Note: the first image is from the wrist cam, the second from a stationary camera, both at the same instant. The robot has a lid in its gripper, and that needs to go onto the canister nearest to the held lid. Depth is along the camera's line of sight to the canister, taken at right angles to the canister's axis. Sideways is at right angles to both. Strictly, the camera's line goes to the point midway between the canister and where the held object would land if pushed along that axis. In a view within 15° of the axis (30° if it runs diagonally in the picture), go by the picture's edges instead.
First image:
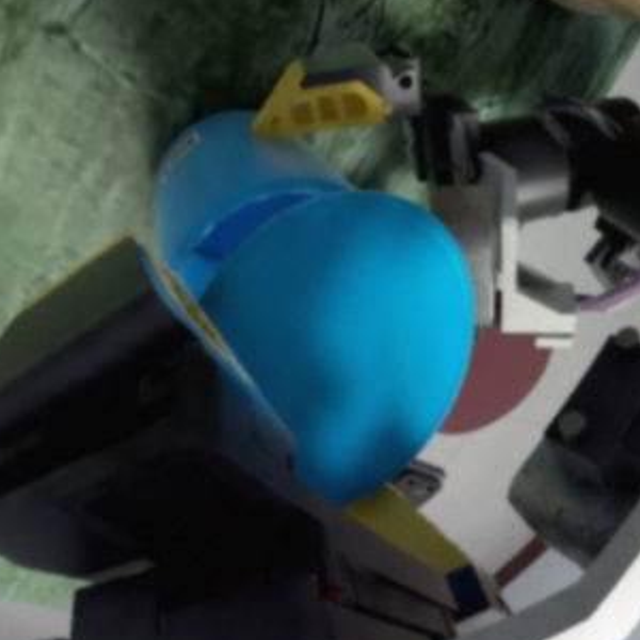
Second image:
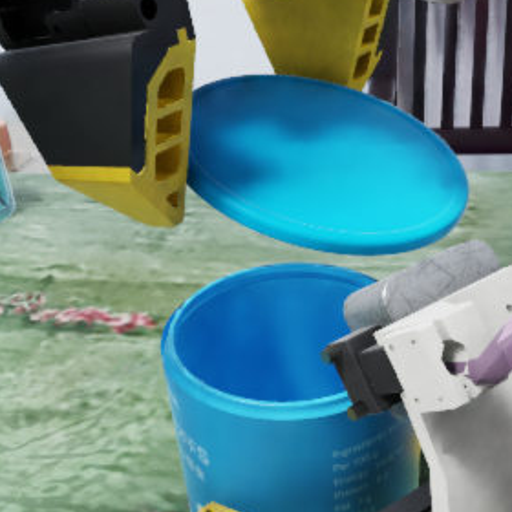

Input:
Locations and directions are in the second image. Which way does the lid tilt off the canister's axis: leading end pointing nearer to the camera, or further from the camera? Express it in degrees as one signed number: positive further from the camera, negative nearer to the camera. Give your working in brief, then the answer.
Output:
Leading end at (314, 159)
10 mm back along its center line: (322, 133)
If it were straight, that would be at (313, 131)
The difference has a component of 1.6 px nearer to the camera
At about 1.15 px/mm, that's 1.6 / 1.15 = 1.4 mm
Its tail end leans asin(1.4 / 10) = 8° that way, so its leading end points further from the camera
So: 8
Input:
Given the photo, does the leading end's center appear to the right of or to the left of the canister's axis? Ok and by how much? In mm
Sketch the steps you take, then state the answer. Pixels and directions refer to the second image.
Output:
Leading end at (314, 159), canister at (287, 324)
Gap along the axis ≈ 62.3 mm
Pushed straight on, it lands at (322, 312)
Its miss has a component of 36.2 px to the right
Scale that way ≈ 2.72 px/mm
Offset = 36.2 / 2.72 = 13.3 mm
So: 13.3 mm right
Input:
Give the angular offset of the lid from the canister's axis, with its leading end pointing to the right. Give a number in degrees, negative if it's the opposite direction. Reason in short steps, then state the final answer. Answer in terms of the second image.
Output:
Leading end at (314, 159)
10 mm back along its center line: (322, 133)
If it were straight, that would be at (313, 131)
The difference has a component of 9.3 px to the right
At about 3.12 px/mm, that's 9.3 / 3.12 = 3.0 mm
Its tail end leans asin(3.0 / 10) = 17° that way, so its leading end points to the left
So: -17
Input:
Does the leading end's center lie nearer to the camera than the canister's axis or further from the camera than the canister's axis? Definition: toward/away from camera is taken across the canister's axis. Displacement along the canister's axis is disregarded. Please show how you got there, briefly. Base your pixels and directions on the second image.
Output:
The second image: leading end at (314, 159), canister at (287, 324)
The first image: leading end at (344, 364), canister at (288, 294)
Let g be the gap along the axis, d the offset away from the second image's camera, and s the offset to the right in the second image
s ≈ 13.3 mm
In the second image it looks 54.3 mm out along the axis: 0.81 g + 0.58 d - 0.02 s = 54.3
In the first image it looks 25.4 mm out along the axis: 0.59 g - 0.57 d - 0.57 s = 25.4
Solving: g = 62.5 mm, d = 6.8 mm
So: Further
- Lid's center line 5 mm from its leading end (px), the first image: (355, 371)
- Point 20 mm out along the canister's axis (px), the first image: (303, 323)
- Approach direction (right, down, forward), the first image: [-0.35, -0.36, 0.86]
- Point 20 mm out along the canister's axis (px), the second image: (283, 278)
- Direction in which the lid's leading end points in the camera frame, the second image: [-0.15, 0.75, 0.64]
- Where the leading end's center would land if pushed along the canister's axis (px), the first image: (286, 262)
